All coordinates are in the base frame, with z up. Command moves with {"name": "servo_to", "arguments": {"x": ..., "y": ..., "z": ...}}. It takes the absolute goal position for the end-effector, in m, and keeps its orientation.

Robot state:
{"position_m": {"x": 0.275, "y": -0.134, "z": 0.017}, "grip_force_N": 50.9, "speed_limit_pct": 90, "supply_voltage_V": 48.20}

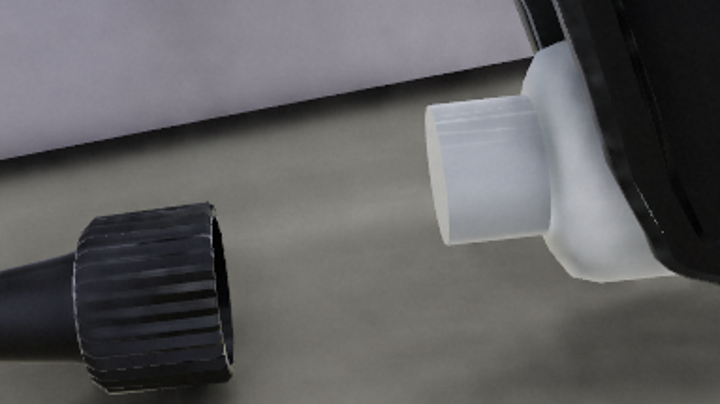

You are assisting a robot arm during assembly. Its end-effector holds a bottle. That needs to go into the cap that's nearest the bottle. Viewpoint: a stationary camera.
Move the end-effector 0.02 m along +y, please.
{"name": "servo_to", "arguments": {"x": 0.275, "y": -0.114, "z": 0.017}}
